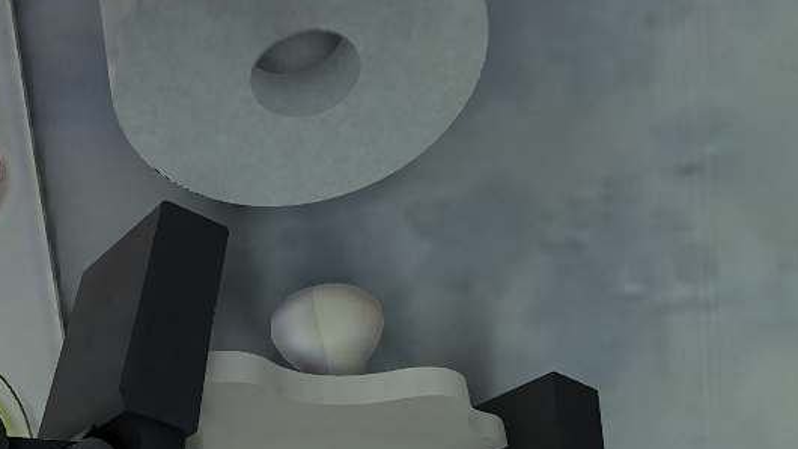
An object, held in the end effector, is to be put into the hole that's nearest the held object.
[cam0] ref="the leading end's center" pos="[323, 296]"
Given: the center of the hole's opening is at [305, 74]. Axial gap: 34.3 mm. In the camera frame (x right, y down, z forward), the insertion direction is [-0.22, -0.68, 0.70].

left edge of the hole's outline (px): [251, 91]
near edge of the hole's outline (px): [293, 31]
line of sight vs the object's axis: 64°
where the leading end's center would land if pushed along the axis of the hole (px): [267, 97]
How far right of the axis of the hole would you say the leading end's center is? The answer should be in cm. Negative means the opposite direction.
-0.6
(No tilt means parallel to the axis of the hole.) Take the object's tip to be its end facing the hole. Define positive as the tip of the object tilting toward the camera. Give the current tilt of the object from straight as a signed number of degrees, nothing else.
11
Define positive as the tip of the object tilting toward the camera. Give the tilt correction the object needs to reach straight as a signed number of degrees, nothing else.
-11
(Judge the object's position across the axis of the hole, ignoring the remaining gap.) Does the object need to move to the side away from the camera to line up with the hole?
No
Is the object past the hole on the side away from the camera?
Yes
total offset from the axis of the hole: 0.6 cm
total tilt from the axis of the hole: 13°
